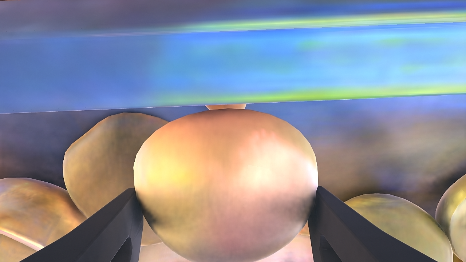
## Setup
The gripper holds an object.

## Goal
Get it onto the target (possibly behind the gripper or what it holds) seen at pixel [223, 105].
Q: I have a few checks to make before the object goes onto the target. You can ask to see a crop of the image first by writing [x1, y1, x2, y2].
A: [90, 12, 340, 262]
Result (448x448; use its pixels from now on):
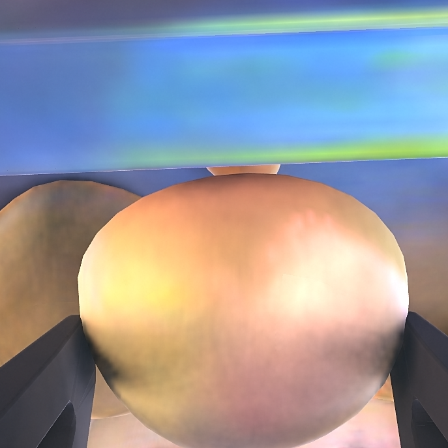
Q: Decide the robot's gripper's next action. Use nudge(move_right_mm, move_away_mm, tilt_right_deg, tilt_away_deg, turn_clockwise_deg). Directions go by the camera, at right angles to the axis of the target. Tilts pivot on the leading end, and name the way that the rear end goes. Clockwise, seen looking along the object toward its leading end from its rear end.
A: nudge(-0.3, 1.5, 1, -1, 0)
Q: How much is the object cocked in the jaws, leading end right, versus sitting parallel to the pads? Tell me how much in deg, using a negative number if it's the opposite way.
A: -0.4
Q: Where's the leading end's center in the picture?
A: x=245, y=294
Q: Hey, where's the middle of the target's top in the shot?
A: x=239, y=167
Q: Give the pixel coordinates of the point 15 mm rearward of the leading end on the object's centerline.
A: x=247, y=369
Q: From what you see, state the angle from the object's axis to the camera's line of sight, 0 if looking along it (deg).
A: 50.8°
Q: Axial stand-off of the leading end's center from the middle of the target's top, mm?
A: 36.3 mm
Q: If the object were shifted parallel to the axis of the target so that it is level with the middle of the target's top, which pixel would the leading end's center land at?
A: x=240, y=162
